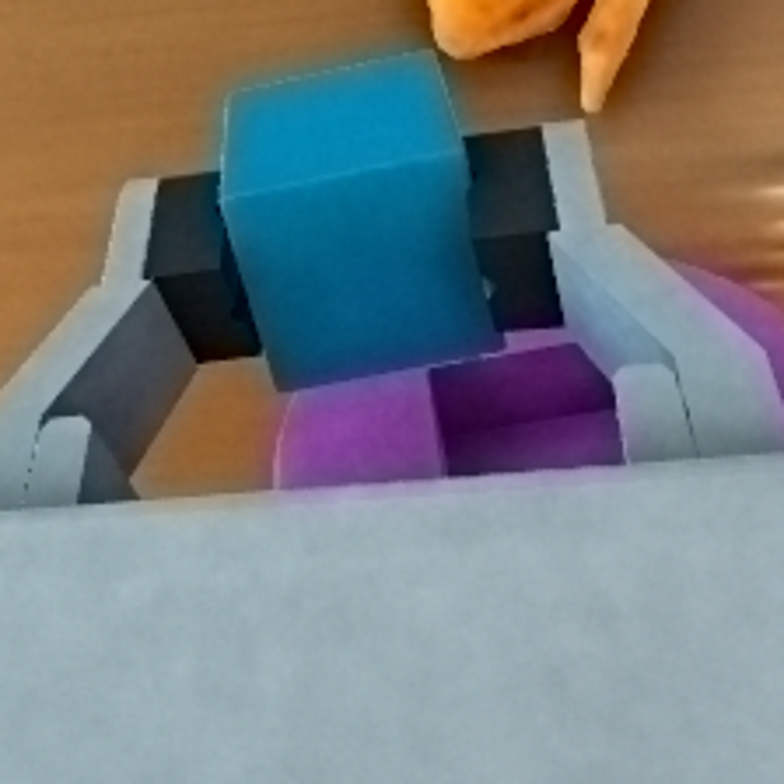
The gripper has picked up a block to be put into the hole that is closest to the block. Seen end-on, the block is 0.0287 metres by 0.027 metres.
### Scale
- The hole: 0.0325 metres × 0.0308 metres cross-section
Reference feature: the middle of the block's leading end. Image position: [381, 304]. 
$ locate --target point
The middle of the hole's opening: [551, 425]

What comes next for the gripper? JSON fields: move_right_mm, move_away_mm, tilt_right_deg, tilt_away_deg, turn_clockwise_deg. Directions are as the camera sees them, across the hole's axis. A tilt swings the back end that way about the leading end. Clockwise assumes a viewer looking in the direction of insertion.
{"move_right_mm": 18.8, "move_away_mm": 1.8, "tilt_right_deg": 0, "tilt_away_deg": -1, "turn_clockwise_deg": 1}
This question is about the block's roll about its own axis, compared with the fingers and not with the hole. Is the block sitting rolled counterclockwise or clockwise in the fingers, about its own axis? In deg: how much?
counterclockwise, 7.5°
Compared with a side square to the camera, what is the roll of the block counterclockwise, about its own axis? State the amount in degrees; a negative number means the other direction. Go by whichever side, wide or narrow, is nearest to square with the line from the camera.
-3.9
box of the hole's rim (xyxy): [425, 331, 707, 536]
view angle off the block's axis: 52.4°
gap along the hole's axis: 26.9 mm
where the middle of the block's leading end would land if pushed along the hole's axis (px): [420, 459]
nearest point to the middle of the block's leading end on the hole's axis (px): [520, 269]
